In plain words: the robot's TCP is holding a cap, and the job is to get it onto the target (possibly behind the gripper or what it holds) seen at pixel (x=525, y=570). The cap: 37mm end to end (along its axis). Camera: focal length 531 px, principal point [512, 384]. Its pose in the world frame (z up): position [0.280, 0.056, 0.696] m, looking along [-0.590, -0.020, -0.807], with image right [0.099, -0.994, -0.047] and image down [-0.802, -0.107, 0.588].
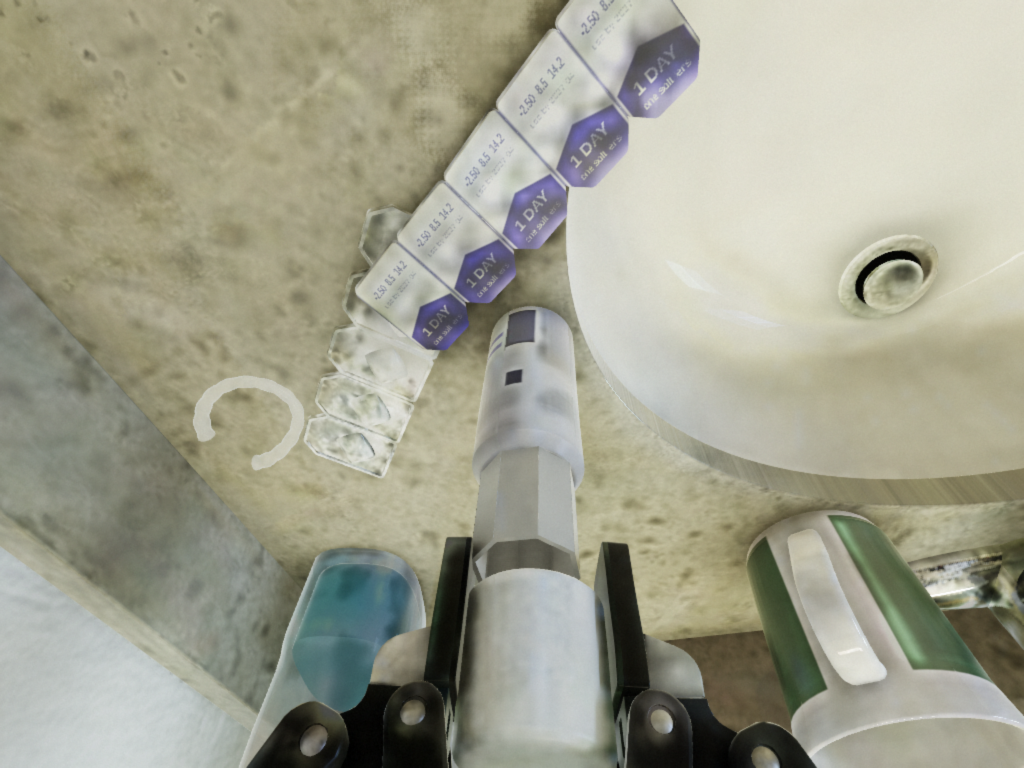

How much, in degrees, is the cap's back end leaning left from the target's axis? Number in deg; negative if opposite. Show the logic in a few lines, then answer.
Leading end at [534, 603]
30 mm back along its center line: [531, 733]
If it were straight, that would be at [532, 733]
The difference has a component of 0.9 px left
At about 4.67 px/mm, that's 0.9 / 4.67 = 0.2 mm
Its back end leans asin(0.2 / 30) = 0° that way
So: 0
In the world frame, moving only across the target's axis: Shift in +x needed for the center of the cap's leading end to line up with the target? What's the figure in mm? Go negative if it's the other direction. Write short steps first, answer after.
Move right ≈ -2.6 mm, along [0.11, -0.99, 0.00]
Move away from the camera ≈ -3.5 mm, along [-0.99, -0.11, 0.00]
x: -2.6 × 0.11 + -3.5 × -0.99 = 3.2 mm
So: 3.2
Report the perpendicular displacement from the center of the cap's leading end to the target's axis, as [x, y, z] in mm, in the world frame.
[3.2, 2.9, 0.0]
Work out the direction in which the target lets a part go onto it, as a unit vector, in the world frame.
[0.00, 0.00, -1.00]
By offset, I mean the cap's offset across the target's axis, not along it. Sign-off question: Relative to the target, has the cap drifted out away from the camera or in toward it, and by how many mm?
Out away from the camera, 3.5 mm
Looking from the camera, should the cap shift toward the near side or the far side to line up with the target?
Near side
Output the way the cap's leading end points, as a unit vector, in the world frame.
[0.01, -0.01, -1.00]
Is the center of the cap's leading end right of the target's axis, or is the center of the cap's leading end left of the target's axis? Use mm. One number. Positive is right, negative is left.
2.6
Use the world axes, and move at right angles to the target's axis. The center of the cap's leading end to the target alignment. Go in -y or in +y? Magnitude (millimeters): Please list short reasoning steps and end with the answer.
Move right ≈ -2.6 mm, along [0.11, -0.99, 0.00]
Move away from the camera ≈ -3.5 mm, along [-0.99, -0.11, 0.00]
y: -2.6 × -0.99 + -3.5 × -0.11 = 3.0 mm
So: +y, 3.0 mm
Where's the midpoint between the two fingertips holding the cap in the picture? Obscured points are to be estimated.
[534, 558]
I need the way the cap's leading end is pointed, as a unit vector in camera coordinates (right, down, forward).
[0.05, -0.60, 0.80]
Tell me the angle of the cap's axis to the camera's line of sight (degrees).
59°
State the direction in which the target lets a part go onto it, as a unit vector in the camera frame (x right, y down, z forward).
[0.05, -0.59, 0.81]
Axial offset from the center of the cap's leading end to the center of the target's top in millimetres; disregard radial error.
7.5 mm
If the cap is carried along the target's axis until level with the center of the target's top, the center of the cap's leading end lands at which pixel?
[534, 578]
